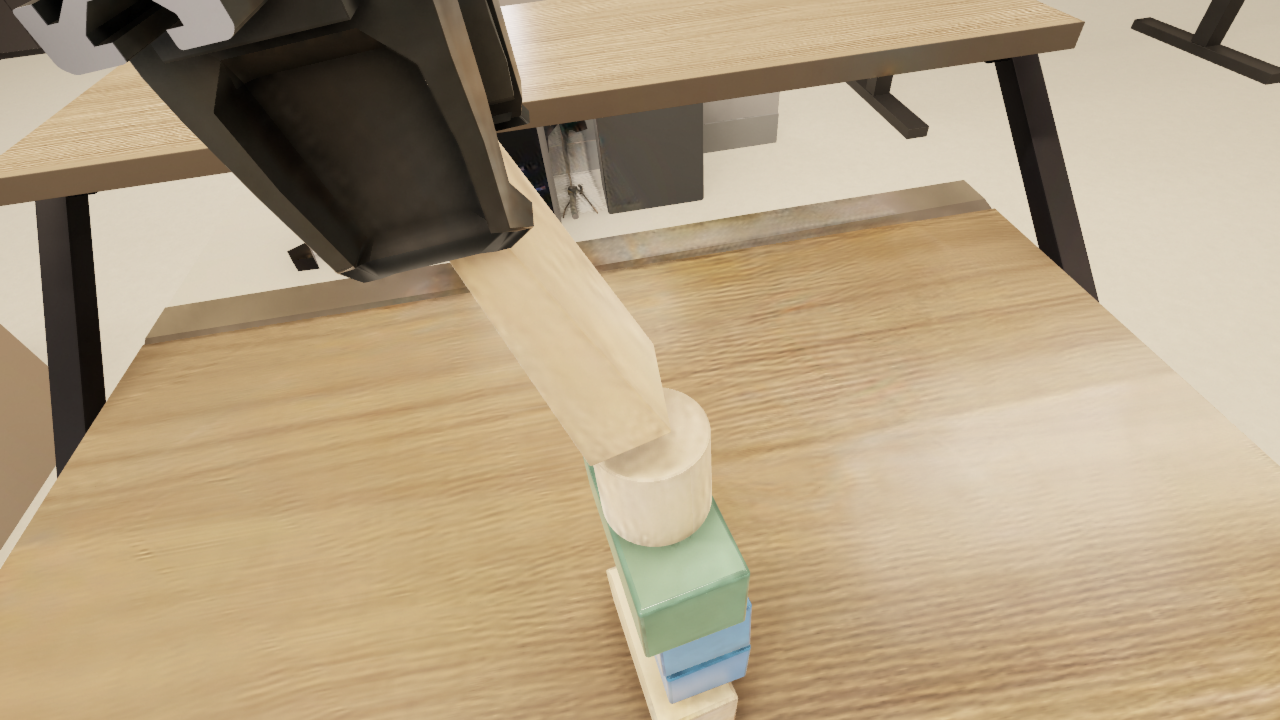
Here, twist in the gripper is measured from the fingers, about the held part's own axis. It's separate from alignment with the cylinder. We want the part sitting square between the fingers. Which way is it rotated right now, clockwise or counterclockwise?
Right now it's rotated clockwise, by 2.6°.
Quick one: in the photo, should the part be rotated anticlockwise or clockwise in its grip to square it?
It should be rotated anticlockwise in its grip.
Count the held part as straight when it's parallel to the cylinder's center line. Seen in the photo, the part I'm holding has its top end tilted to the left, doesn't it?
Yes
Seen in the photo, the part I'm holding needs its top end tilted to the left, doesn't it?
No
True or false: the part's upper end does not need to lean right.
false
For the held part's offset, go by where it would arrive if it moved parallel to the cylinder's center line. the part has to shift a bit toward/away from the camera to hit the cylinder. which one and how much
toward, 2.2 mm
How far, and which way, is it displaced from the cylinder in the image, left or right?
5.5 mm left
